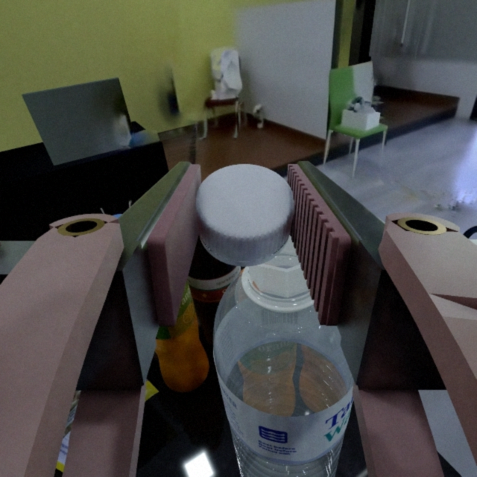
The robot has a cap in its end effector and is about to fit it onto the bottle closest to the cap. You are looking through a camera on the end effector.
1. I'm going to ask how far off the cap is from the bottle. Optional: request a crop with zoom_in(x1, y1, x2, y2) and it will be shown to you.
zoom_in(90, 90, 370, 370)
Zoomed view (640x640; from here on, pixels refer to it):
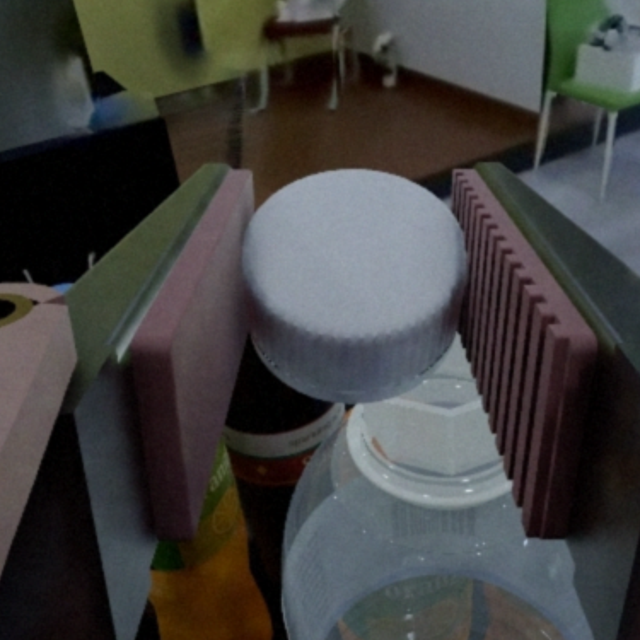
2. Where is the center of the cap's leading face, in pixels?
[352, 313]
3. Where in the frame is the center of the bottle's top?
[443, 359]
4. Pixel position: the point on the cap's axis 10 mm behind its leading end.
[353, 269]
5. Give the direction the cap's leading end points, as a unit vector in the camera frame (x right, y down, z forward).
[0.01, 0.57, 0.82]
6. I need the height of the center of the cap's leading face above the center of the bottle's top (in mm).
8.1
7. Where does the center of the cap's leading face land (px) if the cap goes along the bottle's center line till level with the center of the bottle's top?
[357, 357]
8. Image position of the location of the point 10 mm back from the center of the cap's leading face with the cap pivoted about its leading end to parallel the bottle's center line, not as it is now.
[346, 253]
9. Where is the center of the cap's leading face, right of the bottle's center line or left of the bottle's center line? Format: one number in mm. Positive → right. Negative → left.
-12.9
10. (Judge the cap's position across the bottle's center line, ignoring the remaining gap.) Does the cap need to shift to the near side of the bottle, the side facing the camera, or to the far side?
near
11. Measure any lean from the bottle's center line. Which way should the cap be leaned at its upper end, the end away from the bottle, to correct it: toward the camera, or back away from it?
Back away from it
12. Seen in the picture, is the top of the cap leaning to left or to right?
right
